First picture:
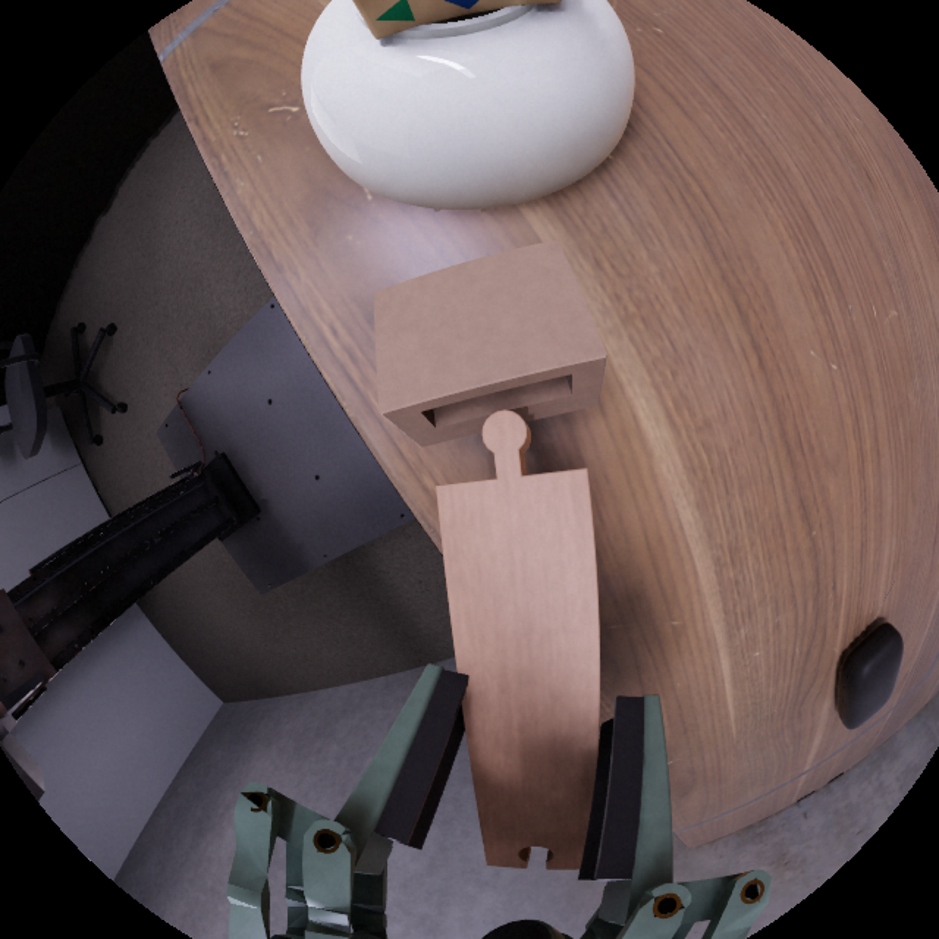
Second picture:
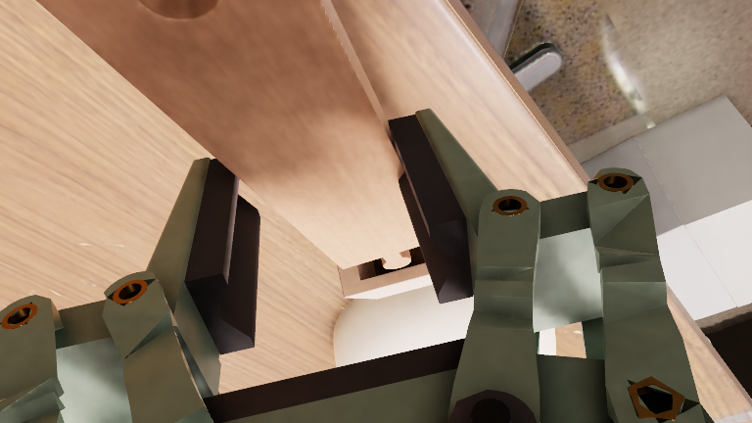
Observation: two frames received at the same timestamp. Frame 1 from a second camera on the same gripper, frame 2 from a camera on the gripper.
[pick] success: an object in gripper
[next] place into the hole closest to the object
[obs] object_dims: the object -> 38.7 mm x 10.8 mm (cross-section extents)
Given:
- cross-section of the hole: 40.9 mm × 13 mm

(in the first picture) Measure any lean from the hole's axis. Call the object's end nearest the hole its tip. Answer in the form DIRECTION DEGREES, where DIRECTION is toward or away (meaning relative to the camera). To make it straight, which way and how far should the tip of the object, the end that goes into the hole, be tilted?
away 11.9
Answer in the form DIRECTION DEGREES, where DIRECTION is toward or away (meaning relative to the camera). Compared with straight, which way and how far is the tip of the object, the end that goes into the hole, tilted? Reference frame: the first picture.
toward 11.9
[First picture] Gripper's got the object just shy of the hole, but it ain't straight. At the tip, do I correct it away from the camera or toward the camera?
Away
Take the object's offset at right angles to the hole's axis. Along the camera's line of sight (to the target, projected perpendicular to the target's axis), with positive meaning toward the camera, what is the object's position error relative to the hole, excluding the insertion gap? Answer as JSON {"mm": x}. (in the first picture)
{"mm": 1.3}
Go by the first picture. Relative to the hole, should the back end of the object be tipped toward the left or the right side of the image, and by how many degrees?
Toward the right side, 5.1 degrees
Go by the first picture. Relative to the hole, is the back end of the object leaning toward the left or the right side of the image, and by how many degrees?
Toward the left side, 5.1 degrees
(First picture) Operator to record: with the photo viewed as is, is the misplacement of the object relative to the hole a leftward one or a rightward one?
Rightward
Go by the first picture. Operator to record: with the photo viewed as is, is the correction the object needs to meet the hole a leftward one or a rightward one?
Leftward
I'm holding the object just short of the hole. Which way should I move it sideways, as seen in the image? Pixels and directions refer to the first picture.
Left.
